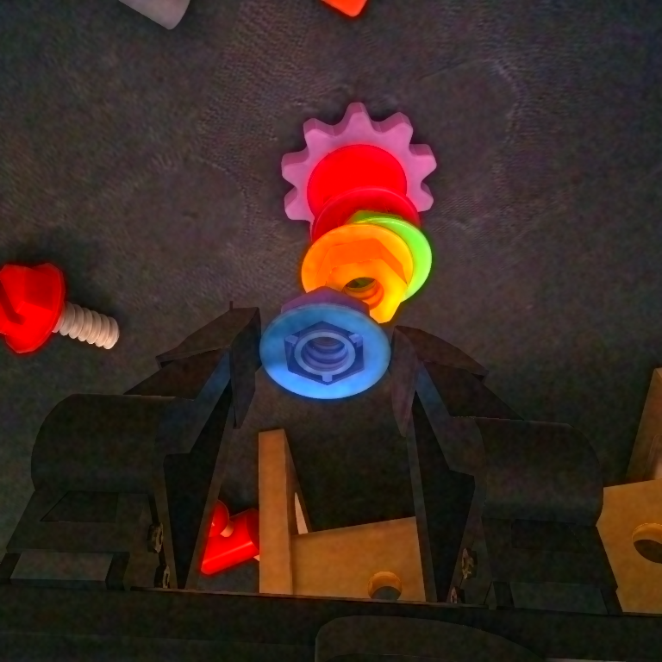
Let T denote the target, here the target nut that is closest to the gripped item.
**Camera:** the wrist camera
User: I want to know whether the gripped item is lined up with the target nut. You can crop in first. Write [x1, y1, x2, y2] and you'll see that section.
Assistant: [140, 150, 470, 480]
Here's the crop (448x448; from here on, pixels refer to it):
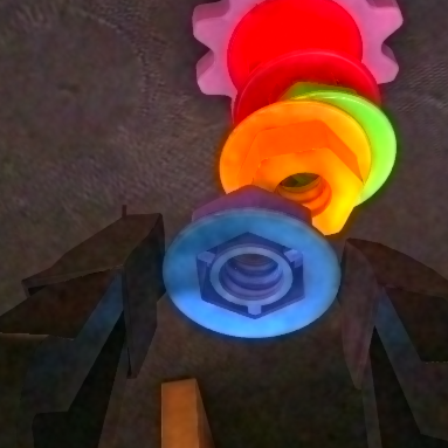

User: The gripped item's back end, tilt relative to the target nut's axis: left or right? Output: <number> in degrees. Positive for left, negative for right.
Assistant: 7

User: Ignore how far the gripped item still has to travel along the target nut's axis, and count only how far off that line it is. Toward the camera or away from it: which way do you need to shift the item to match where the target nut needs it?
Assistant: Away

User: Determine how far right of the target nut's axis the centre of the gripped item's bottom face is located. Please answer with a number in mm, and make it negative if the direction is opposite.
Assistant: -11

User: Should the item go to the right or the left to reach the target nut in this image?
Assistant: The right
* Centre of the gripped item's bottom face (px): (253, 235)
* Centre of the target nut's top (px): (302, 197)
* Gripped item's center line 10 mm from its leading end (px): (251, 269)
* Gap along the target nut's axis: 12 mm
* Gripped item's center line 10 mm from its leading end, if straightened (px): (257, 268)
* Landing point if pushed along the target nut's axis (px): (248, 199)
